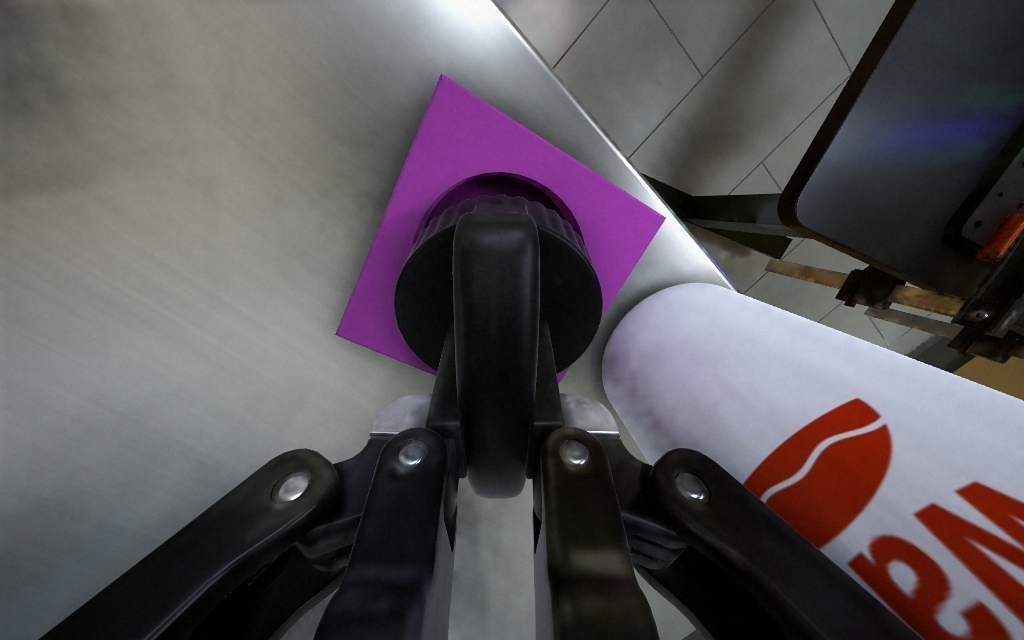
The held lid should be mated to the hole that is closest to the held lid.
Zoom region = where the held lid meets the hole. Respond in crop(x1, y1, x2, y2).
crop(230, 10, 740, 520)
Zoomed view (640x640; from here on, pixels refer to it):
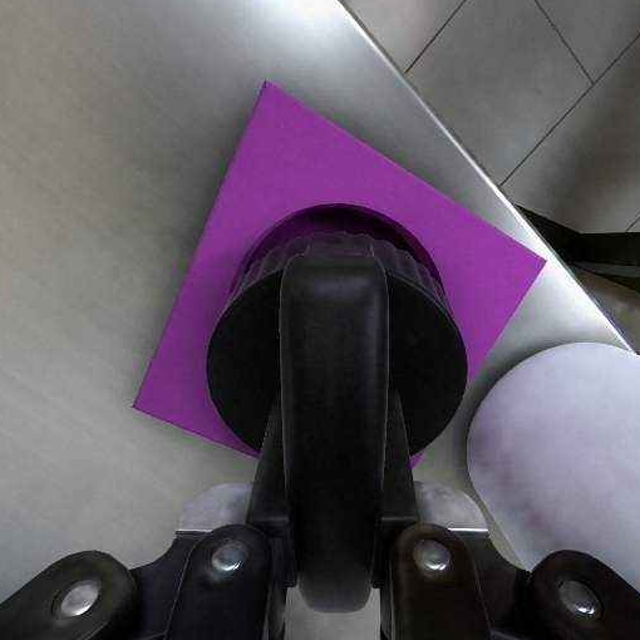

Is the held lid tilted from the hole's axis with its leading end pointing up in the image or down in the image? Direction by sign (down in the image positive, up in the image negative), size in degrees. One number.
-16.3

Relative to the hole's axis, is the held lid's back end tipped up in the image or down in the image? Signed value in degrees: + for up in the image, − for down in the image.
-16.3

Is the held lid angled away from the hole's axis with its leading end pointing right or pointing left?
Right

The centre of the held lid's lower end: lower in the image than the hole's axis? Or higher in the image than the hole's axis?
Lower

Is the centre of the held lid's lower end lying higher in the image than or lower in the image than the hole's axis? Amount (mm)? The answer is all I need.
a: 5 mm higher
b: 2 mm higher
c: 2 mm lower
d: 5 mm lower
d
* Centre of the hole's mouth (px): (339, 322)
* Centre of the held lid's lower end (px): (339, 347)
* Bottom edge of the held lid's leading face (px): (341, 432)
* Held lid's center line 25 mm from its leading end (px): (338, 398)
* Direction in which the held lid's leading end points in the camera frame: [-0.01, -0.60, 0.80]
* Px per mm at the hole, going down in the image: 3.1

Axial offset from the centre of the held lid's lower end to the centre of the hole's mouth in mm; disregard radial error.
Hard to tell when looking along the axis: probably 6 to 21 mm. A look from the side would help.
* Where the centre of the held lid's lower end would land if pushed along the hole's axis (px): (337, 339)
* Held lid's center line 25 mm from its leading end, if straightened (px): (345, 373)
